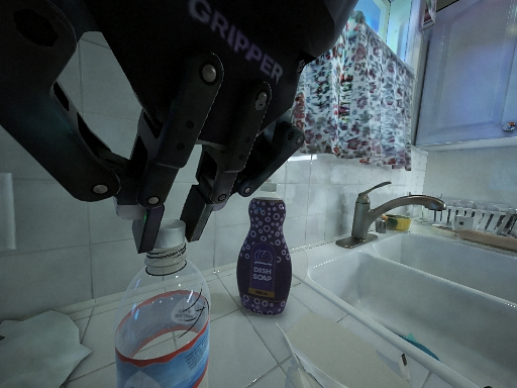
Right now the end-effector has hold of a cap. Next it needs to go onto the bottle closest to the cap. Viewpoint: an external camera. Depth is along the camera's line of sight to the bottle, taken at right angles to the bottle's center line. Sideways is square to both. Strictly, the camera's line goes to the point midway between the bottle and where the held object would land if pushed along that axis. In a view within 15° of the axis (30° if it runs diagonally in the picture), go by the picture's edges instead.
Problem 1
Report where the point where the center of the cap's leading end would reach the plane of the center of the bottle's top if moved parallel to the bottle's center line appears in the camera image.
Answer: [164, 244]
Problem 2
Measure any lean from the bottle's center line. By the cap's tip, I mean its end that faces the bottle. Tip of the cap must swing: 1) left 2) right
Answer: 2
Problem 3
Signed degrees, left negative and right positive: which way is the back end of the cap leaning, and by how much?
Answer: +4.0°
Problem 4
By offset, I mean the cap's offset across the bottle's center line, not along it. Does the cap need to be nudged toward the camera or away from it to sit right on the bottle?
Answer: Away from it
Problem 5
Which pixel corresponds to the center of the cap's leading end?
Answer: [164, 240]
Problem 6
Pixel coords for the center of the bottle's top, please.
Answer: [166, 242]
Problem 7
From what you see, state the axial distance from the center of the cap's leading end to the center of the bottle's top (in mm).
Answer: 3.0 mm
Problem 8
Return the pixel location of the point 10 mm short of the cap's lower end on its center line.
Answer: [165, 226]
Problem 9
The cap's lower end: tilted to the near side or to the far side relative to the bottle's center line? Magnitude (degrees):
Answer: Far side, 2.9°
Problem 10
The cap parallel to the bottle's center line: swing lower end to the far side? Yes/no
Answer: No
